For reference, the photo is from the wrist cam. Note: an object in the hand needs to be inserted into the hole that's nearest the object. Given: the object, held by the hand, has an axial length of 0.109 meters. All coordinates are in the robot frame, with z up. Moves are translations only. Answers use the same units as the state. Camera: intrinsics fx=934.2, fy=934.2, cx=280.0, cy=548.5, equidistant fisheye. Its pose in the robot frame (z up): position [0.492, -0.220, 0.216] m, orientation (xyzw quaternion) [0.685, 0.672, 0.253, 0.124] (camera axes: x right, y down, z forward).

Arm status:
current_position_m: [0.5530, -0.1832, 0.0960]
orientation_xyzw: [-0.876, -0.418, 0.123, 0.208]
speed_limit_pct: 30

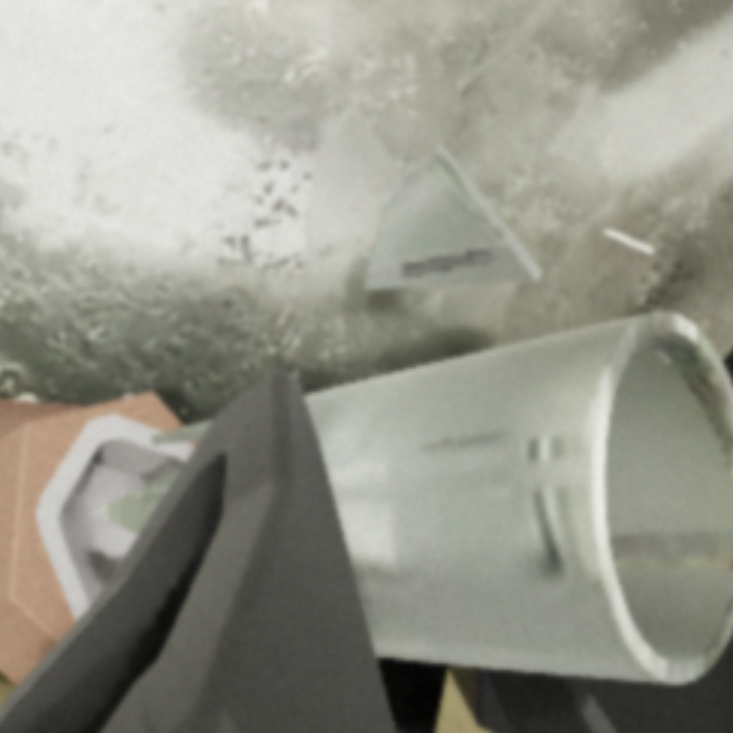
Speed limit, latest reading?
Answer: 30%
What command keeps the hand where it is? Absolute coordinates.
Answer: [0.5530, -0.1832, 0.0960]
